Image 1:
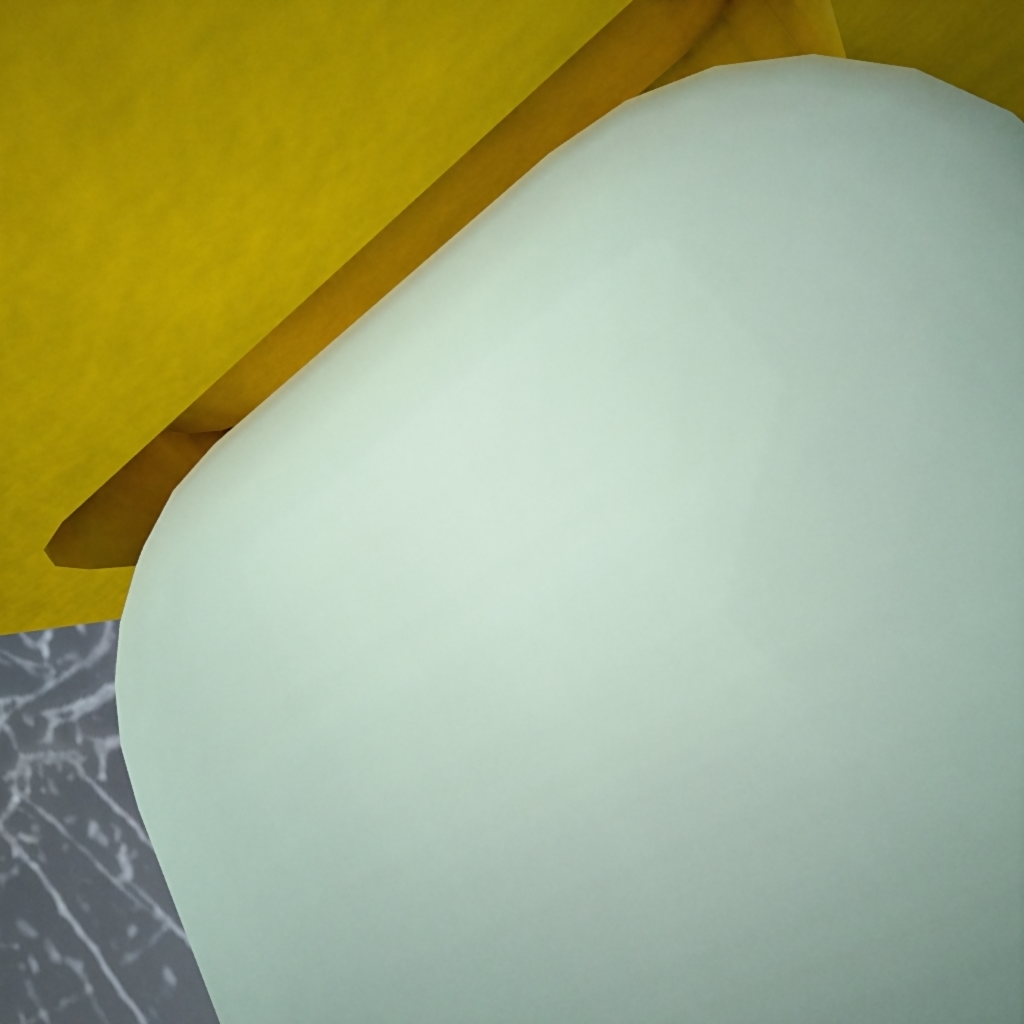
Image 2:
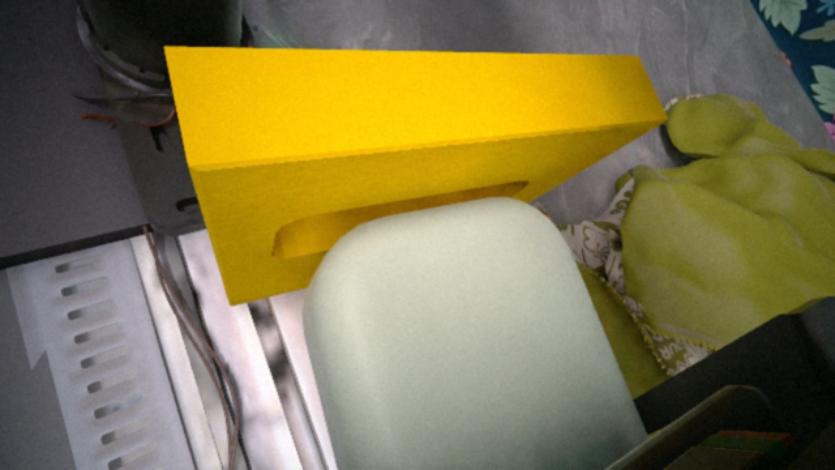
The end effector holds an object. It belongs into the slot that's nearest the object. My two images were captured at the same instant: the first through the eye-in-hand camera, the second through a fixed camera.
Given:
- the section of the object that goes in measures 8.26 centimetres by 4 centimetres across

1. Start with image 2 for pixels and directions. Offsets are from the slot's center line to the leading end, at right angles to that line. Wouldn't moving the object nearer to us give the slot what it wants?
No

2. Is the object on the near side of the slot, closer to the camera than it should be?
Yes

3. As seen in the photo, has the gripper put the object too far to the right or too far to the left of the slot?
It has put it too far to the right.
